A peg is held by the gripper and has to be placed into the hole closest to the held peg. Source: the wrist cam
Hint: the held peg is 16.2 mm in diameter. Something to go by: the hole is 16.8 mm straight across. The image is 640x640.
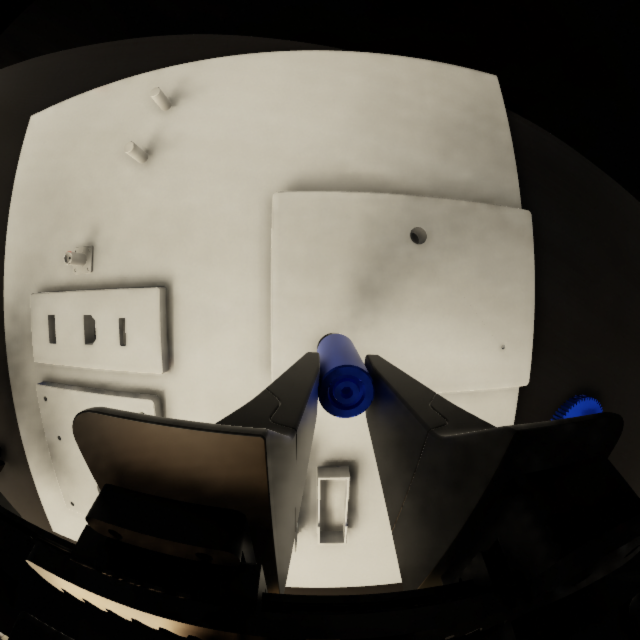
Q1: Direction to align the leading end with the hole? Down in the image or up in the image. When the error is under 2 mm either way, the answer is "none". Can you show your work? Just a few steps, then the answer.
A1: Leading end at (336, 352), hole at (334, 349)
Gap along the axis ≈ 23.8 mm
Pushed straight in, it lands at (333, 344)
Its miss has a component of 5.2 px up in the image
Scale that way ≈ 1.98 px/mm
Offset = 5.2 / 1.98 = 2.6 mm
Answer: Down
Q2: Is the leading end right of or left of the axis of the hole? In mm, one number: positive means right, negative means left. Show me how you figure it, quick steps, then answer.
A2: Leading end at (336, 352), hole at (334, 349)
Gap along the axis ≈ 23.8 mm
Pushed straight in, it lands at (333, 344)
Its miss has a component of 0.5 px left
Scale that way ≈ 2.0 px/mm
Offset = 0.5 / 2.0 = 0.2 mm
Answer: -0.2
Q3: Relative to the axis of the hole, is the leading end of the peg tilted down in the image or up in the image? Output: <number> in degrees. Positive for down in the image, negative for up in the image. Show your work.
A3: Leading end at (336, 352)
30 mm back along its center line: (341, 373)
If it were straight, that would be at (341, 367)
The difference has a component of 6.2 px down in the image
At about 2.91 px/mm, that's 6.2 / 2.91 = 2.1 mm
Its tail end leans asin(2.1 / 30) = 4° that way, so its leading end points up in the image
Answer: -4
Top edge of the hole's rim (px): (334, 332)
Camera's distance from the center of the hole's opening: 16.1 cm
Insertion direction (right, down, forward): [-0.01, -0.07, 1.00]
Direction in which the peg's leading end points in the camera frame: [-0.01, -0.14, 0.99]
